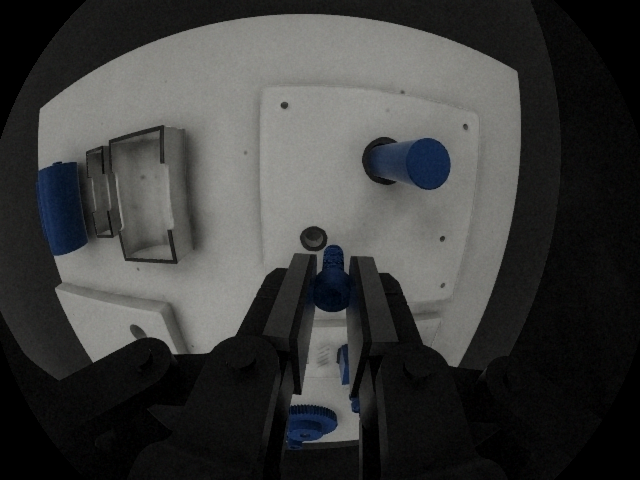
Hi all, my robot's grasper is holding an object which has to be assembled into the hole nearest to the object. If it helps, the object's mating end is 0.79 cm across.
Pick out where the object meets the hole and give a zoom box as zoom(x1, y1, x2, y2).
zoom(290, 210, 390, 310)
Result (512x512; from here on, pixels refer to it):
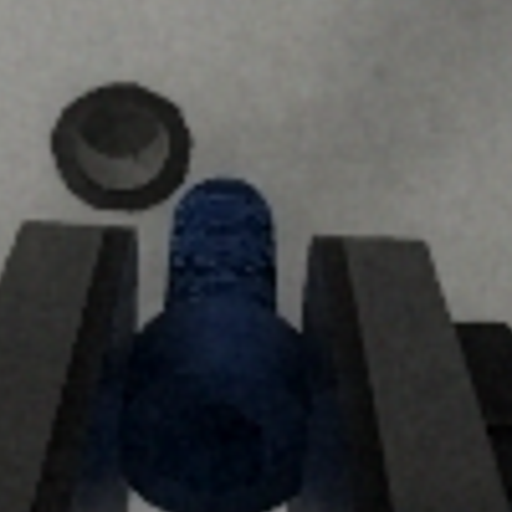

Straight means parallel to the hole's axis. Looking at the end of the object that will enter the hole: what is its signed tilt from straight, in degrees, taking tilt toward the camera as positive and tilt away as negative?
6°

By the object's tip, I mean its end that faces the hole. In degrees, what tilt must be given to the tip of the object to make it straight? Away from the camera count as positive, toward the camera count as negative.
+6°

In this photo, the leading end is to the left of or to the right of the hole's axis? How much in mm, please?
Right, 7.5 mm

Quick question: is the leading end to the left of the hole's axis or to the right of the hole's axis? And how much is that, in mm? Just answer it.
Right, 7.5 mm

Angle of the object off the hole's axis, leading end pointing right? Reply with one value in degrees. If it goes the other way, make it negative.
7

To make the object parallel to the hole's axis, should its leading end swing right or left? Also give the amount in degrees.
Left, 7 deg

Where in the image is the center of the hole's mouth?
(122, 149)

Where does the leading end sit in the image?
(223, 221)

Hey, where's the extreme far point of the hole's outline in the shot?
(130, 193)

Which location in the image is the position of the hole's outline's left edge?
(74, 156)

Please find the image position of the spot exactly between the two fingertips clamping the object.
(215, 422)

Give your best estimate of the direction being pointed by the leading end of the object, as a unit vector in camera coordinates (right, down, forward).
[0.07, -0.44, 0.90]

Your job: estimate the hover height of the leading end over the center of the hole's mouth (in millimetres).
16.9 mm

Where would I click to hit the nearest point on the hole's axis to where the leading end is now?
(126, 219)

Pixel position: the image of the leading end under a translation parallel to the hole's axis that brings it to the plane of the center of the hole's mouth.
(204, 151)
